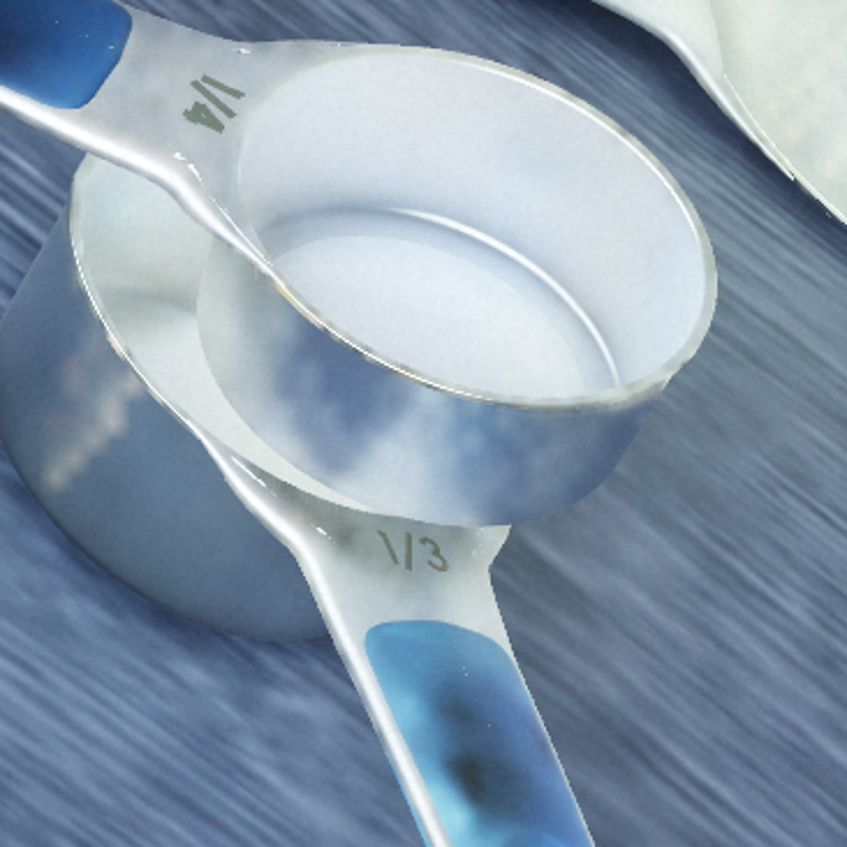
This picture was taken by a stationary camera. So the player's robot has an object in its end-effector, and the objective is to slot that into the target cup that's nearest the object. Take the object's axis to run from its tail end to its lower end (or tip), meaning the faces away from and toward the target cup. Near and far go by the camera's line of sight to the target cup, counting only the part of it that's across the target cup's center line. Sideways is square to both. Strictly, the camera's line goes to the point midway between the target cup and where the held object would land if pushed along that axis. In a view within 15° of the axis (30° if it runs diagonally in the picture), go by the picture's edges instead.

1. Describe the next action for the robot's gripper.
Tilt the object's tail end 12° right and 8° away from the camera, pivoting on its lower end. Move the object 14.1 mm left and 6.7 mm away from the camera. Then guide it straight in.
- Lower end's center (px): (411, 367)
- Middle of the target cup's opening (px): (305, 313)
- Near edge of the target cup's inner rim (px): (208, 429)
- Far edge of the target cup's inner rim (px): (395, 206)
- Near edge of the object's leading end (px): (320, 492)
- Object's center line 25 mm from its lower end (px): (475, 219)
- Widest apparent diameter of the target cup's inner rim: 513 px
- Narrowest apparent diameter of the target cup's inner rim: 288 px
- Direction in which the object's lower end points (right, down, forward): [-0.30, 0.70, 0.64]
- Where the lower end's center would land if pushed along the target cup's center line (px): (375, 411)
